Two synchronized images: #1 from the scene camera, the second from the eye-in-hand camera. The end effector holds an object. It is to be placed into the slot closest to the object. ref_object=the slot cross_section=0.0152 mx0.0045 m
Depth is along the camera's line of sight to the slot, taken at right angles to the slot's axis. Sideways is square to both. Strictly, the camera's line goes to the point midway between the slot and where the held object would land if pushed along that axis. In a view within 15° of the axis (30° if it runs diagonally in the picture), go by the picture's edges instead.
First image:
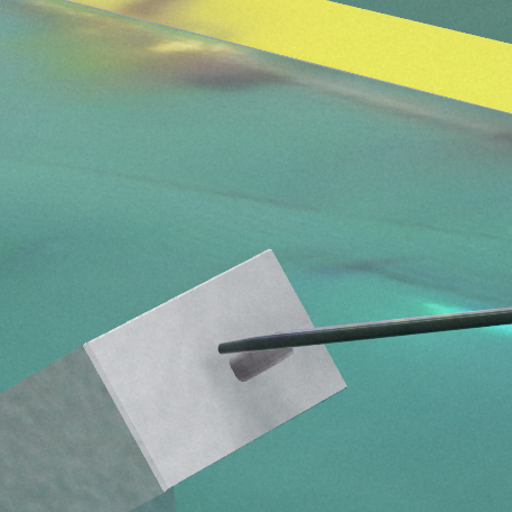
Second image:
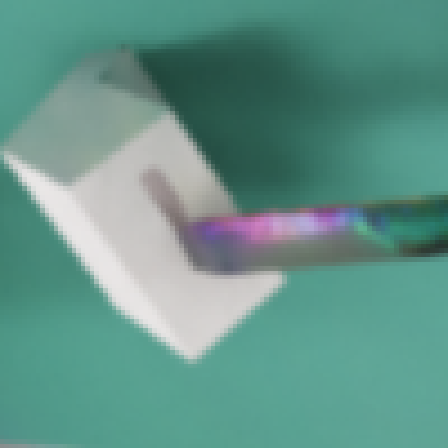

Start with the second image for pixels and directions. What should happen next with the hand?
Tilt the object's back end 20 deg toward the bottom of the picture and 3 deg to the near side, pivoting on its leading end. Turn it 12 deg counterclockwise, as seen from its back end. Shift the object 7 mm toward the top of the picture and 8 mm to the near side. Then push it straight in.
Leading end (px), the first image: x=235, y=346
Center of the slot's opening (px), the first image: x=261, y=356
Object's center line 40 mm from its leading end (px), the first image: x=454, y=322
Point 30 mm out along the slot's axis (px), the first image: x=389, y=284
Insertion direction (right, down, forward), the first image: [-0.66, 0.36, 0.66]
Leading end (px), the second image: x=187, y=249
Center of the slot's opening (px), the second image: x=165, y=198
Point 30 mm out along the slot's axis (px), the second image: x=228, y=230
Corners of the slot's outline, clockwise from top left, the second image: x=137, y=177, x=155, y=163, x=193, y=218, x=175, y=232
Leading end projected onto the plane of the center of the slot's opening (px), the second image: x=177, y=243
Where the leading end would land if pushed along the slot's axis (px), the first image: x=214, y=358
